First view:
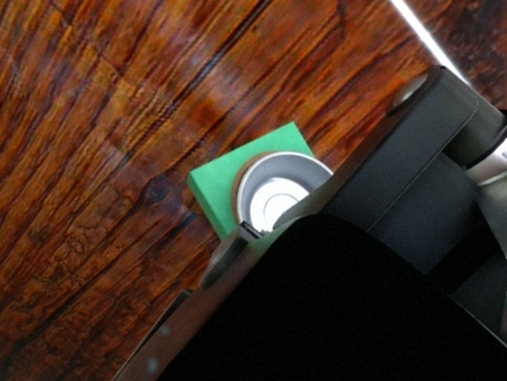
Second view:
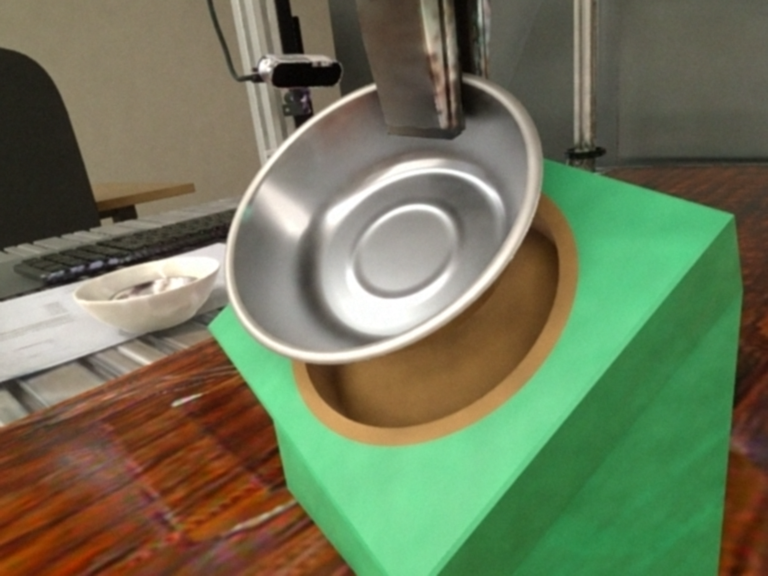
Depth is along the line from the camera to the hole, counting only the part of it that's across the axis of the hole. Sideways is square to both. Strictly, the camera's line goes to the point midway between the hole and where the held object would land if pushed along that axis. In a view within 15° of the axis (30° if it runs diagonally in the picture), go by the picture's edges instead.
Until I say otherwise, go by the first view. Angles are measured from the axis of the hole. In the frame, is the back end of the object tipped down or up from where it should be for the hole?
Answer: up

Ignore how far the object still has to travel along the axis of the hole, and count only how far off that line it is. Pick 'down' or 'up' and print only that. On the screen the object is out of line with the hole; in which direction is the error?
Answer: down

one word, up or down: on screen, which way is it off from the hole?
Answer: down

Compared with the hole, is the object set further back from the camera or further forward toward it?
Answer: Further forward

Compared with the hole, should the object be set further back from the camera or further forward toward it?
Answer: Further back

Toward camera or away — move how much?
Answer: 3.5 mm away from the camera.
